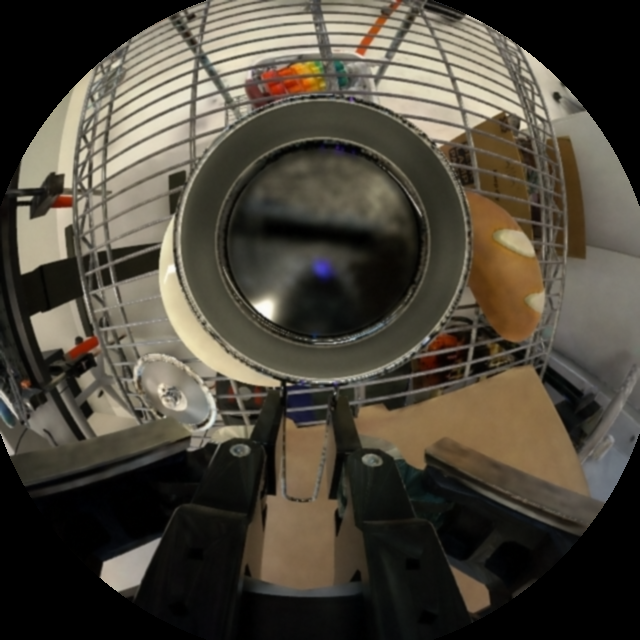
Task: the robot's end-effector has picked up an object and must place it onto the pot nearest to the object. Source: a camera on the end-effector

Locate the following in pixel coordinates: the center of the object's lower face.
[323, 238]

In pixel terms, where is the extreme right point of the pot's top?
[384, 281]

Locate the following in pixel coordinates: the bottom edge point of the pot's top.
[272, 385]

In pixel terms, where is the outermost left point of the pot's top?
[161, 288]

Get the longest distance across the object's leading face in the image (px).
205

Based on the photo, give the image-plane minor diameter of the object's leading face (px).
199

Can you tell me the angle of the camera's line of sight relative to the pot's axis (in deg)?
15

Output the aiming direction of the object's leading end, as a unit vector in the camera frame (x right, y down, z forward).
[-0.01, -0.23, 0.97]

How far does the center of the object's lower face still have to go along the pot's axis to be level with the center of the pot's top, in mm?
Can't tell exactly when looking along the axis: roughly 6 to 17 mm. A look from the side would settle it.

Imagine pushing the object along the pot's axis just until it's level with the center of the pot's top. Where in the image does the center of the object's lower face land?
[322, 238]

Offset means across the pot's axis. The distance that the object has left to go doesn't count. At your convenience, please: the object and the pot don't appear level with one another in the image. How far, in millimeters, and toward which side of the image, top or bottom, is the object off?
Toward the top, 19 mm

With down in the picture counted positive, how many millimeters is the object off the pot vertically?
-19 mm

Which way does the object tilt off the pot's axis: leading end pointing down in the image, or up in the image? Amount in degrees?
6° down

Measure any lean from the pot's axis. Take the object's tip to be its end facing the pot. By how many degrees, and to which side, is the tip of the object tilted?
3° to the right

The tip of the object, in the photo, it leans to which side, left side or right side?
right

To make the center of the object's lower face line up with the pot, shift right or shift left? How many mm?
26 mm left
